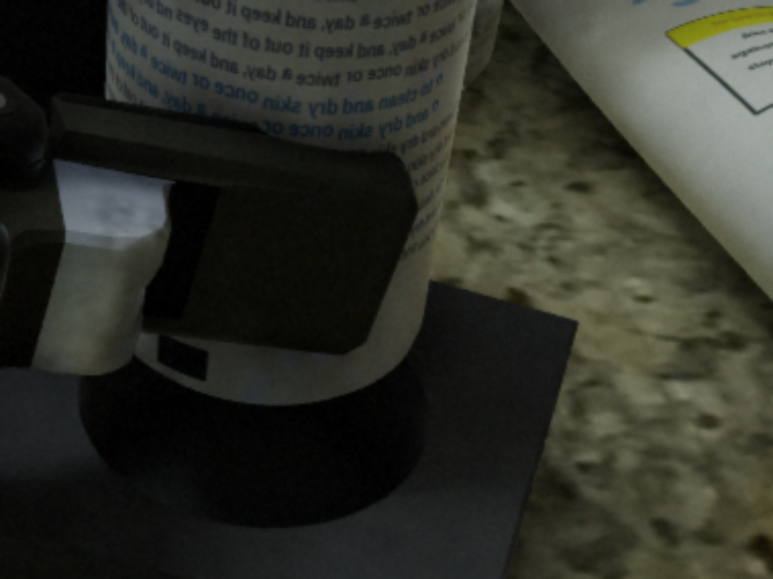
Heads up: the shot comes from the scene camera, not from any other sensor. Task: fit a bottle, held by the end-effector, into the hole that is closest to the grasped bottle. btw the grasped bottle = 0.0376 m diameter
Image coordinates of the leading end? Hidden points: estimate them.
[262, 317]

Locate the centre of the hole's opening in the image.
[257, 400]

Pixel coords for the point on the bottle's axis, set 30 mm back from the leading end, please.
[283, 96]

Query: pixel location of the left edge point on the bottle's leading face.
[110, 299]

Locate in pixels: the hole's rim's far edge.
[270, 290]

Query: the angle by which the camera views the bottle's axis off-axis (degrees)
53 deg

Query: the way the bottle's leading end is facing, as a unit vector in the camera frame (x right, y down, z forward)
[-0.16, 0.74, 0.66]

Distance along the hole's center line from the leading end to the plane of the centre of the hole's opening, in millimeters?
1 mm

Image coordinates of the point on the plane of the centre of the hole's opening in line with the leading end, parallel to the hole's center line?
[261, 323]

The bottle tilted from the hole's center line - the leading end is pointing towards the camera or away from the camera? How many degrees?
towards, 3 deg

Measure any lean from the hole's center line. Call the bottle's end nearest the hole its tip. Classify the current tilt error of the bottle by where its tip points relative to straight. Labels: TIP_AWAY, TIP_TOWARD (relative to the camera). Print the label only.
TIP_TOWARD

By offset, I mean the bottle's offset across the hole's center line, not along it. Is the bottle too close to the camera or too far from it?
Too far
